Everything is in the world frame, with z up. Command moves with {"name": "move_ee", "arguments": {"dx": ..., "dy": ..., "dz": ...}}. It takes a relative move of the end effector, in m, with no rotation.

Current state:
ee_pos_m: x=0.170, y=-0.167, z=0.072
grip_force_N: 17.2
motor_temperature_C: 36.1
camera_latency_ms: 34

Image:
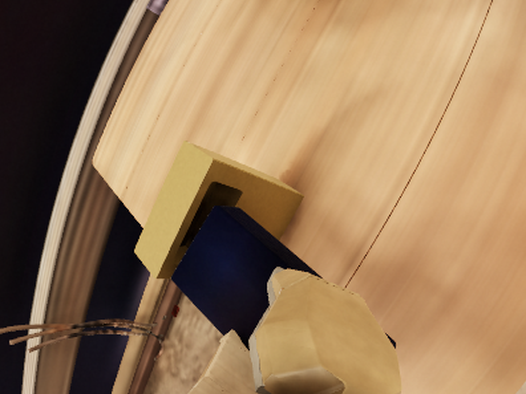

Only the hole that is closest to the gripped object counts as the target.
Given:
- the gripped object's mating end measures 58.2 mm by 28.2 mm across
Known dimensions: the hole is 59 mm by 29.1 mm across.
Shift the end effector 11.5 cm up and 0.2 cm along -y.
{"name": "move_ee", "arguments": {"dx": 0.000, "dy": -0.002, "dz": 0.115}}
